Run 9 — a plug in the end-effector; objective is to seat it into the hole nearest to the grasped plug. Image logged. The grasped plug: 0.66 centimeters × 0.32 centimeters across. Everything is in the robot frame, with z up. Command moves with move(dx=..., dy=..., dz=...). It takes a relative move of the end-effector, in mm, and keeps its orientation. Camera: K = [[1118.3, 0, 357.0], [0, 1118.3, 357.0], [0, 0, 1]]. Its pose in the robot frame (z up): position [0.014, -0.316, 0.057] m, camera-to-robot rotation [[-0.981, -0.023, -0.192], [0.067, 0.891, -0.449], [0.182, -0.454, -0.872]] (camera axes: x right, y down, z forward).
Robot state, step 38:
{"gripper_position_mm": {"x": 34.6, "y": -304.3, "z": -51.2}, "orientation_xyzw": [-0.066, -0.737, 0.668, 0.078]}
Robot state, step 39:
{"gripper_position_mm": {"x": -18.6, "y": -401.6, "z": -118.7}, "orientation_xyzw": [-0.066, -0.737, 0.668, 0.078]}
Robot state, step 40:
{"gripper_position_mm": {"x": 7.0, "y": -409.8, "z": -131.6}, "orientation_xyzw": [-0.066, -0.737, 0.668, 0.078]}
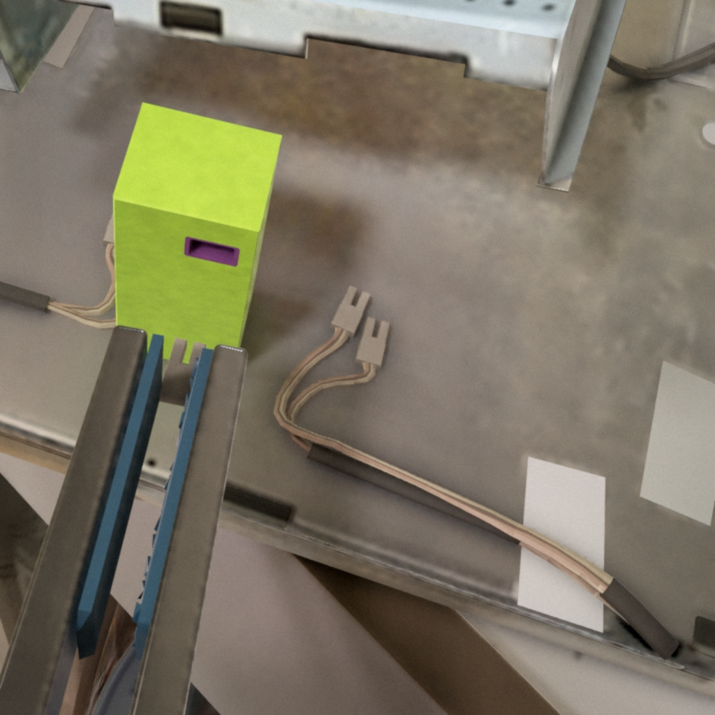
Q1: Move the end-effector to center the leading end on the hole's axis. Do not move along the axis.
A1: move(dx=0.7, dy=-0.1, dz=-2.2)

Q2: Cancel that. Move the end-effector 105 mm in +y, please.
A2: move(dx=0.0, dy=105.0, dz=0.0)
